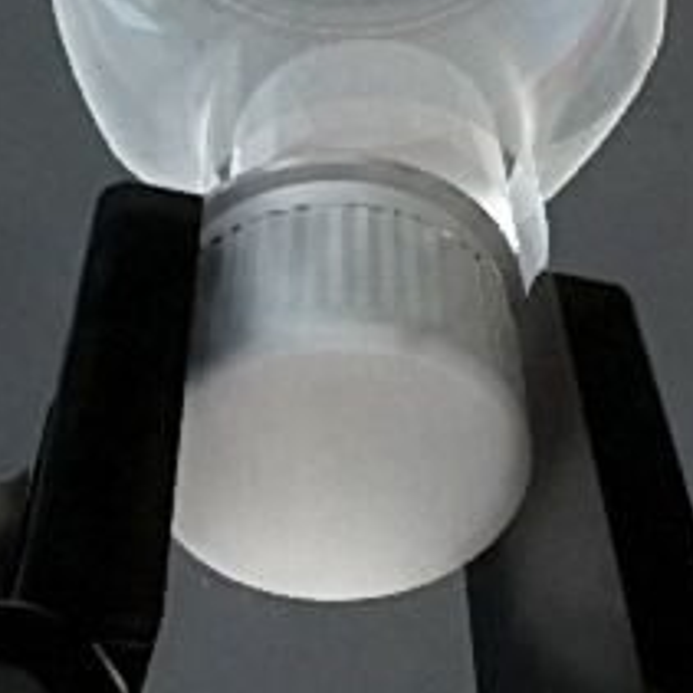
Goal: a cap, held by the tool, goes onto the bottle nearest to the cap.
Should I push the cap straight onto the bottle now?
Not yet. Tilt the cap's back end 5 deg nearer to the camera, pivoting on its leading end. Shift the cap 3 mm to the right. Then push it straight on.
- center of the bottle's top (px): [370, 252]
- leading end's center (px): [334, 302]
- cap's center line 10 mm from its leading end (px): [336, 402]
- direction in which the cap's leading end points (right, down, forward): [-0.01, -0.51, 0.86]
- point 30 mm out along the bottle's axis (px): [382, 543]
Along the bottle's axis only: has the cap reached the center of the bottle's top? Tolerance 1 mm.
no
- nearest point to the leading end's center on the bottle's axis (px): [372, 301]
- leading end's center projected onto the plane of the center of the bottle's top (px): [334, 253]
